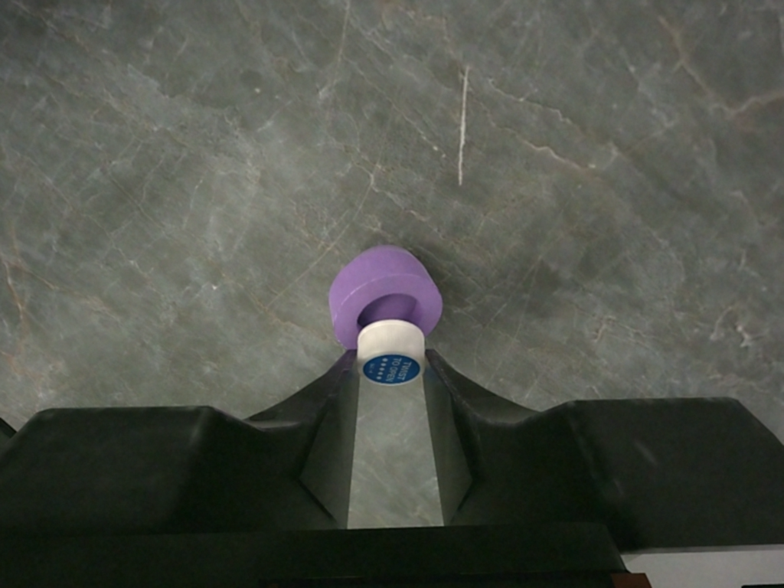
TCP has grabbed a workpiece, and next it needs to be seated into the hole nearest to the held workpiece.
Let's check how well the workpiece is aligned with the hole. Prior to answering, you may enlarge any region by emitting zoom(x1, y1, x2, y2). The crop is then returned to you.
zoom(280, 250, 430, 400)
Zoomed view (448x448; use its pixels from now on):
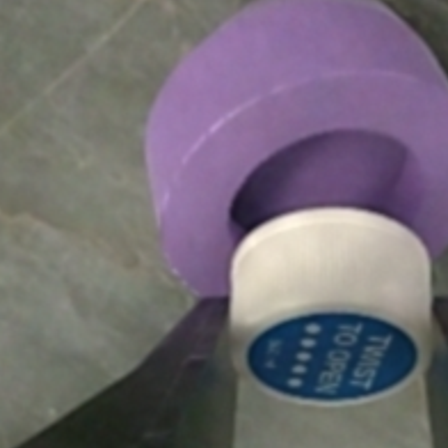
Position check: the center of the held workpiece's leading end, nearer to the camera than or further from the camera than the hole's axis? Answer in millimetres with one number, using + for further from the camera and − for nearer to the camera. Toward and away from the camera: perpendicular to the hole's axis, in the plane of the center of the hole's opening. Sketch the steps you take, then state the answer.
Leading end at [330, 270], hole at [328, 209]
Gap along the axis ≈ 8.7 mm
Pushed straight in, it lands at [316, 231]
Its miss has a component of 15.9 px further from the camera
Scale that way ≈ 4.19 px/mm
Offset = 15.9 / 4.19 = 3.8 mm
Answer: 3.8
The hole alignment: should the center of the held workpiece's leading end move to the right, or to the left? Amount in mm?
Right, 3.1 mm
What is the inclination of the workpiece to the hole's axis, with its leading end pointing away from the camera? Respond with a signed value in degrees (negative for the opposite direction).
-2
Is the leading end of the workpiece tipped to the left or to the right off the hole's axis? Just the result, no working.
Right
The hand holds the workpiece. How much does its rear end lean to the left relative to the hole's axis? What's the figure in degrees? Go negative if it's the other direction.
15
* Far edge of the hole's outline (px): [351, 270]
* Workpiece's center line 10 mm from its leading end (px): [331, 325]
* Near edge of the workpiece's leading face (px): [306, 209]
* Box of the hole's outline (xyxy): [227, 129, 425, 280]
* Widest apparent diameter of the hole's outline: 206 px
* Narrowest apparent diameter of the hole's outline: 141 px
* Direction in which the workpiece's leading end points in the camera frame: [-0.02, -0.72, 0.69]
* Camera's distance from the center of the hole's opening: 14.9 cm
